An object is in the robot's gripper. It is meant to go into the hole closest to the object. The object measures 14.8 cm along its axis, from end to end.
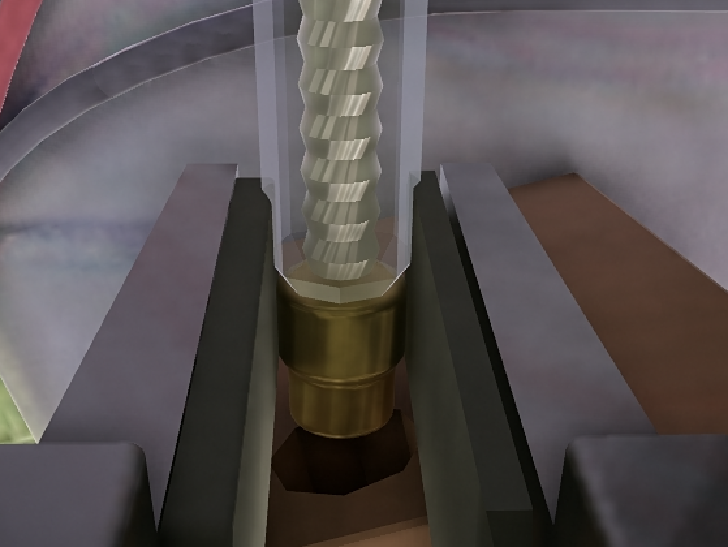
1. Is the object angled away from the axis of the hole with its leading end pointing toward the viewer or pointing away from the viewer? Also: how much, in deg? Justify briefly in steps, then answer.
If it were straight, the object would be seen about 60° from end-on
It's seen about 56° from end-on
Its rear end leans 60 - 56 = 4° toward the viewer, so its leading end points away from the viewer
So: Away, 4 degrees

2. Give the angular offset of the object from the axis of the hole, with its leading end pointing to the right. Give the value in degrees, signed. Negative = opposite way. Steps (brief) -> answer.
Leading end at (341, 416)
30 mm back along its center line: (340, 69)
If it were straight, that would be at (252, 74)
The difference has a component of 84.4 px to the right
At about 13.72 px/mm, that's 84.4 / 13.72 = 6.2 mm
Its rear end leans asin(6.2 / 30) = 12° that way, so its leading end points to the left
So: -12

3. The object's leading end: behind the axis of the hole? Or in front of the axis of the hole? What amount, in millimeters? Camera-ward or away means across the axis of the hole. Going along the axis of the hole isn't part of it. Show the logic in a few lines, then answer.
Leading end at (341, 416), hole at (345, 448)
Gap along the axis ≈ 1.2 mm
Pushed straight in, it lands at (344, 427)
Its miss has a component of 20.3 px away from the viewer
Scale that way ≈ 5.96 px/mm
Offset = 20.3 / 5.96 = 3.4 mm
So: Behind, 3.4 mm
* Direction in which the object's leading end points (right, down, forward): [-0.01, 0.86, 0.50]
